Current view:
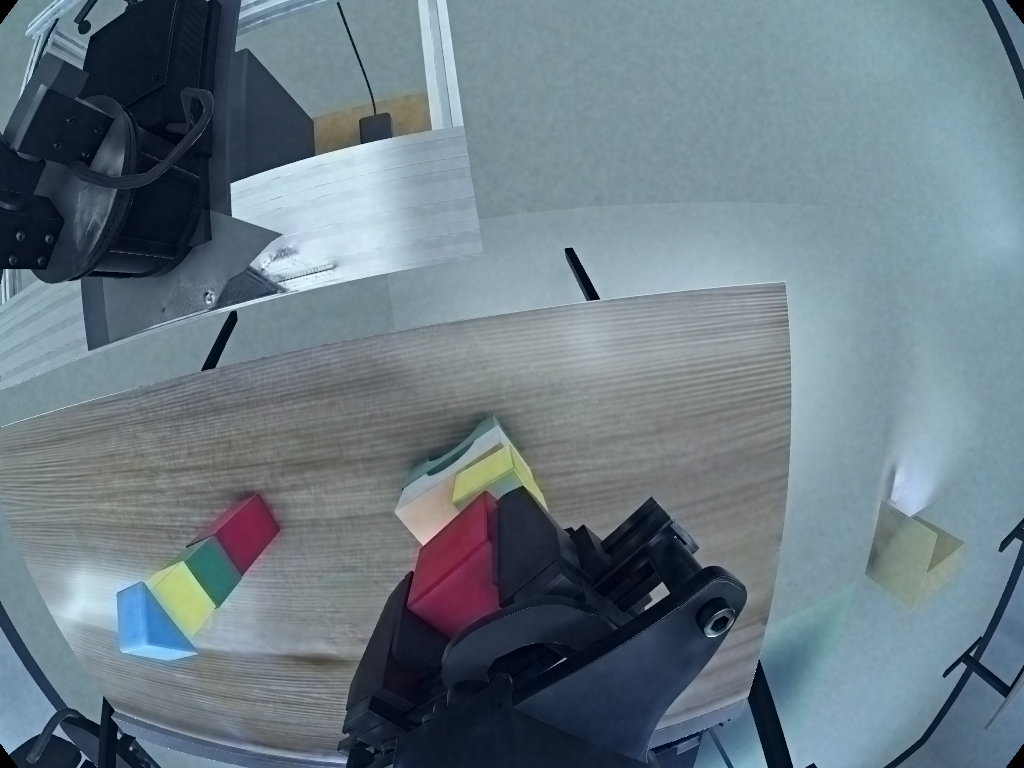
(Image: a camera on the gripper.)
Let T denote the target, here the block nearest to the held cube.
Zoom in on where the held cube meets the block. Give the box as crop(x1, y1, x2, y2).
crop(350, 360, 600, 610)
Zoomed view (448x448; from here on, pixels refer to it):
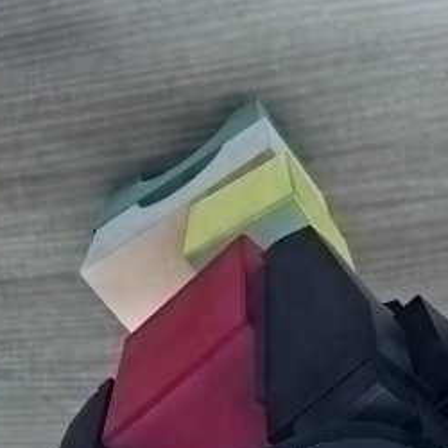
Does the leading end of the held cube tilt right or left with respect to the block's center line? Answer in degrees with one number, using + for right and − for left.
0
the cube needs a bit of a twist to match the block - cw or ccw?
cw
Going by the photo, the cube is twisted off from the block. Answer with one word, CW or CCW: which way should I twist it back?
CW
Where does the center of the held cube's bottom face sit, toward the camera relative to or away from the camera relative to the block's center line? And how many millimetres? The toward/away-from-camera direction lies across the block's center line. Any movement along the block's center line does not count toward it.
toward, 5.7 mm
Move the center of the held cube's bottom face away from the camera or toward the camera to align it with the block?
away
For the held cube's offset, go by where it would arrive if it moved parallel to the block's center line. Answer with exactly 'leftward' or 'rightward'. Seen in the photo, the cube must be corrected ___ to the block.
rightward
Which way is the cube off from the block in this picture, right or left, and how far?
Left, 7.2 mm
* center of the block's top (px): (273, 278)
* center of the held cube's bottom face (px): (240, 336)
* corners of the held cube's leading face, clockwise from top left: (122, 339), (243, 229), (359, 328), (239, 427)
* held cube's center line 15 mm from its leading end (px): (242, 384)
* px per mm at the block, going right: 4.6
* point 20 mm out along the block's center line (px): (279, 323)
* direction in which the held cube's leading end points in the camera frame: [-0.07, -0.17, 0.98]
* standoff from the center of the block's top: 33.1 mm
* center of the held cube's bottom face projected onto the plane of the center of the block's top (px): (238, 256)
